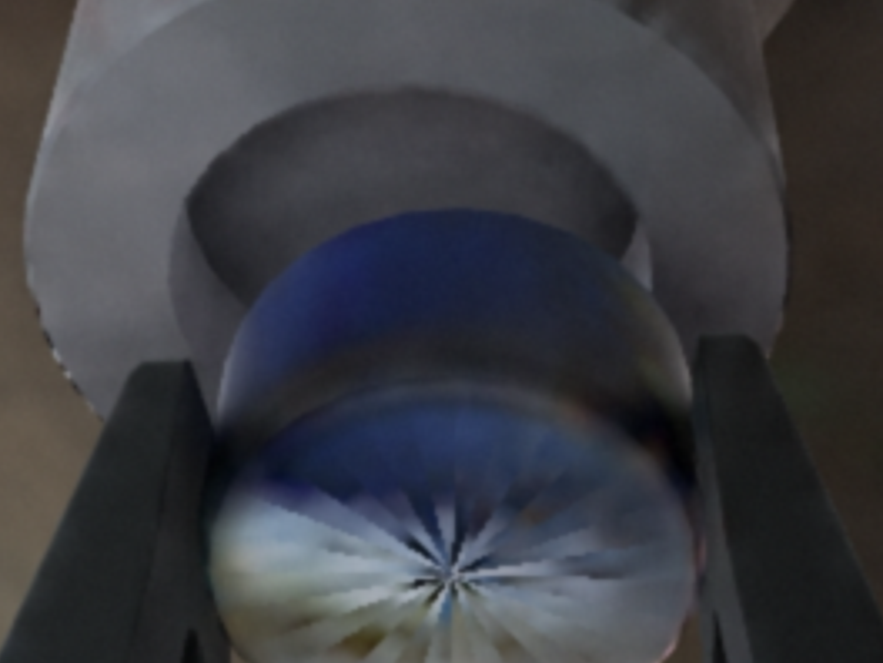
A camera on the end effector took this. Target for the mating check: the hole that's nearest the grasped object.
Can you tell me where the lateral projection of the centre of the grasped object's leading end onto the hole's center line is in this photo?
[407, 351]

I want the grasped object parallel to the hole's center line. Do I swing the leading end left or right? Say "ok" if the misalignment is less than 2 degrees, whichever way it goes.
ok

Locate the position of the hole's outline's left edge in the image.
[166, 280]

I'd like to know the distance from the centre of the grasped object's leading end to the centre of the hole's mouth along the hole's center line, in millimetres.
6.3 mm

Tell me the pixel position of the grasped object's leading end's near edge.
[462, 207]

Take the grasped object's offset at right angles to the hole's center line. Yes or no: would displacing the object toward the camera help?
Yes

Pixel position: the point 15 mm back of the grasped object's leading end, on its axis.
[453, 562]

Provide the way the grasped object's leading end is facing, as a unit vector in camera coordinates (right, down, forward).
[0.00, -0.56, 0.83]

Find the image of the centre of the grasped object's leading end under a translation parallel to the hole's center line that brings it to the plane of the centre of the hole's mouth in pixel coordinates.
[456, 347]

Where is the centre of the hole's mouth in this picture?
[409, 286]

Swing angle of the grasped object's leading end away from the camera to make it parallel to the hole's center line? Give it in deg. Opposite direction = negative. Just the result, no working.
-8

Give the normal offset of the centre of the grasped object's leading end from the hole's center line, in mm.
6.1 mm
